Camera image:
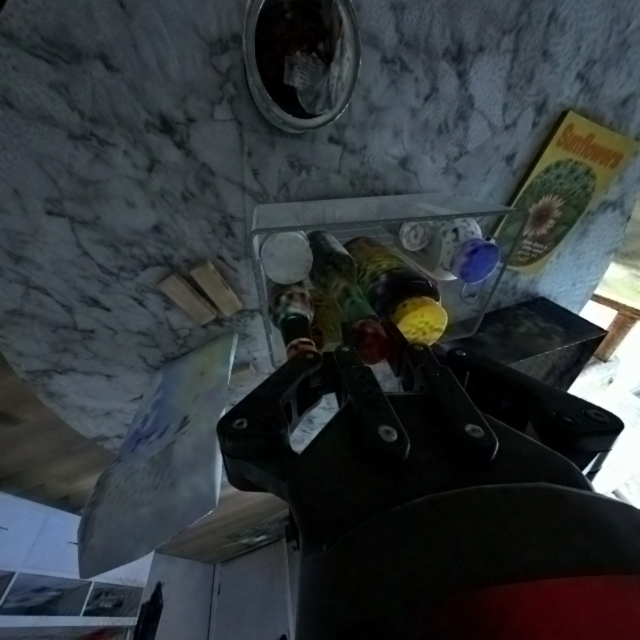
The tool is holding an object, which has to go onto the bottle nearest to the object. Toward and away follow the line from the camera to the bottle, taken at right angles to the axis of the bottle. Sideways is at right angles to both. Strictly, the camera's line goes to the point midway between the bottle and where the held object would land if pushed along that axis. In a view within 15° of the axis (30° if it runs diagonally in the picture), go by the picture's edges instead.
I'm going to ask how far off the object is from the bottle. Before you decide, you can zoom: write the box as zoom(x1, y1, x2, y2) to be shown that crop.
zoom(310, 290, 410, 390)
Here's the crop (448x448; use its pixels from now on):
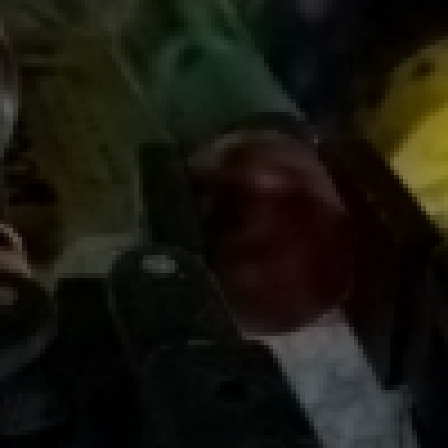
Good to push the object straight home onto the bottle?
No. Swing the object's back end 6° right and 14° away from the camera, pivoting on its leading end. Move the object 4 mm right and 3 mm away from the camera. Then guide it straight on.
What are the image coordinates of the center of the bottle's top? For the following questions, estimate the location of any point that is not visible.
[257, 166]
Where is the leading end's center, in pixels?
[249, 201]
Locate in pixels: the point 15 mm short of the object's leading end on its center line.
[267, 254]
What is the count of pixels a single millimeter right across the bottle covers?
6.3
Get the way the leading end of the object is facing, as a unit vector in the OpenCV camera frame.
[-0.01, -0.45, 0.89]
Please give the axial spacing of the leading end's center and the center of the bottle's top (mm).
9 mm
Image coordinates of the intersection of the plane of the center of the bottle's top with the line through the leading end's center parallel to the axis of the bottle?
[228, 166]
